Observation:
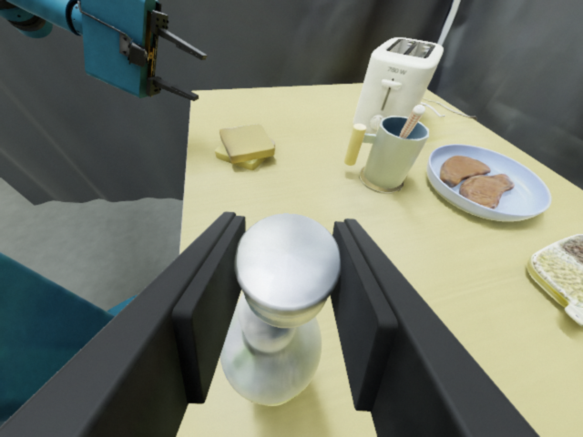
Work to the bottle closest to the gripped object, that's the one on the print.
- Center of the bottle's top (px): [268, 307]
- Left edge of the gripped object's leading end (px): [244, 284]
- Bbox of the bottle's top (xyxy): [237, 279, 299, 341]
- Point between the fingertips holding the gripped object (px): [288, 248]
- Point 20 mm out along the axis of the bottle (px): [267, 289]
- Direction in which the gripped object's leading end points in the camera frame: [-0.04, 0.58, 0.82]
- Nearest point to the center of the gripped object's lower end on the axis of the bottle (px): [266, 281]
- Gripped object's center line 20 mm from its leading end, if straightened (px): [288, 252]
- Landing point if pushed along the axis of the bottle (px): [284, 309]

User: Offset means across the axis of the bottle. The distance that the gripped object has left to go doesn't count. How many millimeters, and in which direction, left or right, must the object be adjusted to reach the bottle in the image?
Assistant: 6.9 mm, left

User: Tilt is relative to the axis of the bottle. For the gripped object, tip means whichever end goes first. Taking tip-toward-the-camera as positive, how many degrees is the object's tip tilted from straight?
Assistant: -4.6 degrees

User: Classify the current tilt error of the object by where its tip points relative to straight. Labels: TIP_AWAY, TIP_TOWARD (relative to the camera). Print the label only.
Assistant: TIP_AWAY

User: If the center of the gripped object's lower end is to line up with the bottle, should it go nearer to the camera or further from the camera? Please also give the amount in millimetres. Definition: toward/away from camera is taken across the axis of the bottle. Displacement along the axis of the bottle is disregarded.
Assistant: Further, 0.9 mm
